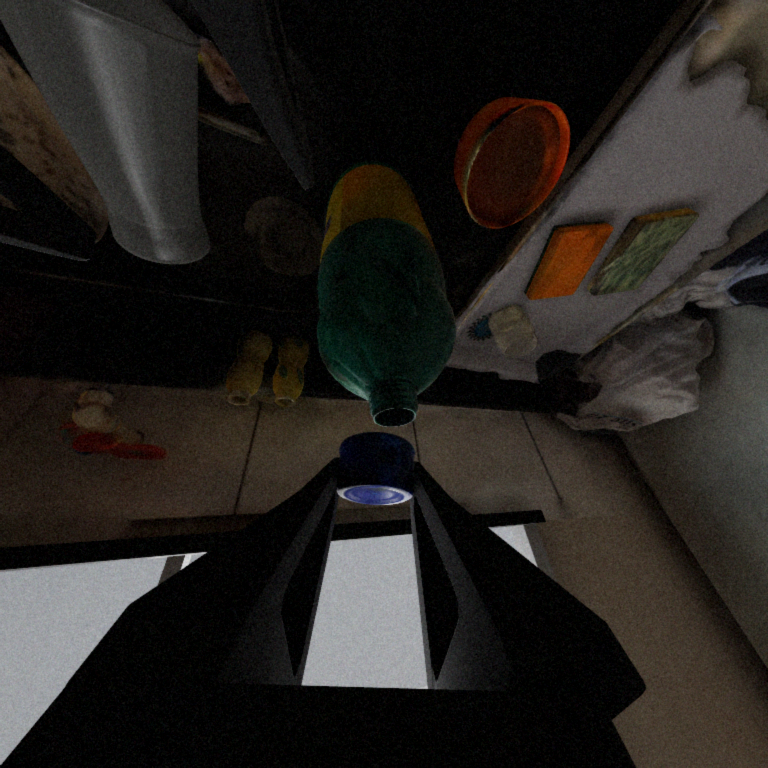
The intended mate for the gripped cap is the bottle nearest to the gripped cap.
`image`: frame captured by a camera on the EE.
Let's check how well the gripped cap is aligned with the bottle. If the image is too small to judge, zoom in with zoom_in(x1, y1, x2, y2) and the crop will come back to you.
zoom_in(230, 310, 480, 560)
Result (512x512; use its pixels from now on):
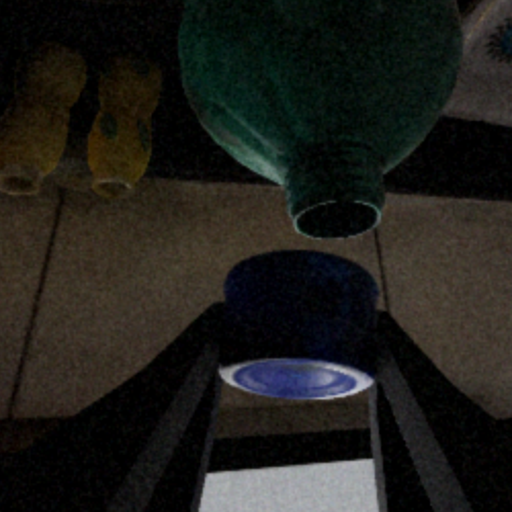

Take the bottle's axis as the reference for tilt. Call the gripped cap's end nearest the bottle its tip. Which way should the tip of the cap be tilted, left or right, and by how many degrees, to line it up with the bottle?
Left, 6 degrees

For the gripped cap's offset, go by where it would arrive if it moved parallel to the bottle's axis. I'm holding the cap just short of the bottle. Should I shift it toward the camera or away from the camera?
I should shift it away from the camera.

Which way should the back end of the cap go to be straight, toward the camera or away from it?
Away from the camera, by 6°.

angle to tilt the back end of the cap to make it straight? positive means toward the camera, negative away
-6°

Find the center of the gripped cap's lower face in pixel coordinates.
(301, 285)

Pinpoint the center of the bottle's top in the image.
(337, 221)

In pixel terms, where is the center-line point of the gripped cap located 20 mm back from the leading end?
(296, 379)

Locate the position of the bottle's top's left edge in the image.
(292, 225)

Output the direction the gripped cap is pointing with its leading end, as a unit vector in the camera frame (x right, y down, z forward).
[0.03, -0.77, 0.64]

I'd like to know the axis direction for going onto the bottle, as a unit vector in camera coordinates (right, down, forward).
[-0.07, -0.83, 0.56]

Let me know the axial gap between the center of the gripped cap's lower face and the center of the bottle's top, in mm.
27.2 mm

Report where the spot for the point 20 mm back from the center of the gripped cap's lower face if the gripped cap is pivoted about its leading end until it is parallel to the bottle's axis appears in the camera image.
(307, 381)

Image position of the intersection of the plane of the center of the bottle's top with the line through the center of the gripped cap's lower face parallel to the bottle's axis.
(295, 182)
